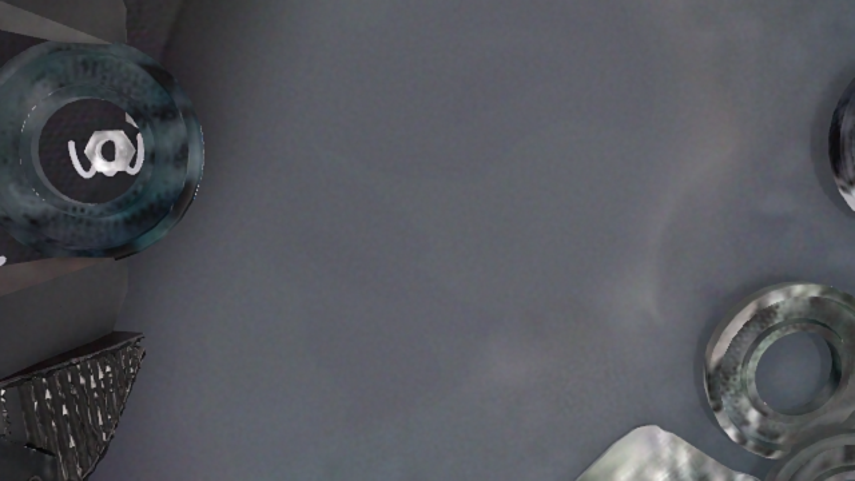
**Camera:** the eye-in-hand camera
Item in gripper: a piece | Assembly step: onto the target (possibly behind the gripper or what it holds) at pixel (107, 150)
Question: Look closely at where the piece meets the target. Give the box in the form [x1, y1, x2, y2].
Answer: [0, 0, 300, 300]
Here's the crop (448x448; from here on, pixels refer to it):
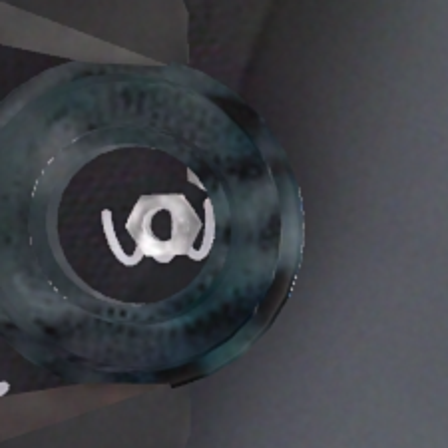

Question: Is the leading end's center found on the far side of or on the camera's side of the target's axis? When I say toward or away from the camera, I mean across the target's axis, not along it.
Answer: far side

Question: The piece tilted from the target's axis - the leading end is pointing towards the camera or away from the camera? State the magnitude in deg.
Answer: 3° away

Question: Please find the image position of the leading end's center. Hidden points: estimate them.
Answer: (139, 225)

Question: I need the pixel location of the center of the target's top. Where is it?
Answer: (159, 223)

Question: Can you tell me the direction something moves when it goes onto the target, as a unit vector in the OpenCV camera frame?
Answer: [-0.10, -0.09, 0.99]

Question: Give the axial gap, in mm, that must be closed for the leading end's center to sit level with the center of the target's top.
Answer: Unclear when looking along the axis: about 0 to 20 mm. A look from the side would settle it.

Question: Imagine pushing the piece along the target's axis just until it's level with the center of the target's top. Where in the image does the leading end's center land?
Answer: (147, 225)

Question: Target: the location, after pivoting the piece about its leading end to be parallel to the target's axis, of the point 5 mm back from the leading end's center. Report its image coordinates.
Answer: (129, 225)

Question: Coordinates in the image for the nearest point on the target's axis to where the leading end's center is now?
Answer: (152, 223)
